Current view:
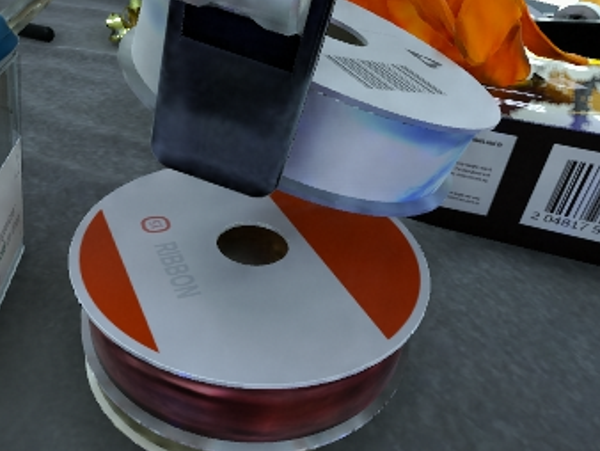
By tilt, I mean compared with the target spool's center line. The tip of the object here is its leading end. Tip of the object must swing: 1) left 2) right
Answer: 2

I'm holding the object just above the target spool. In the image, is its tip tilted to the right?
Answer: No

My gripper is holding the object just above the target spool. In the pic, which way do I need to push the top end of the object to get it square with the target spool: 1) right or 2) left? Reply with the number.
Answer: 2

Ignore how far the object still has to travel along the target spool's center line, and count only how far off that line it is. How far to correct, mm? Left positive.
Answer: 6 mm

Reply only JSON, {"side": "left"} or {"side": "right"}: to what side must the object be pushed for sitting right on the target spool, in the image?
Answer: {"side": "left"}
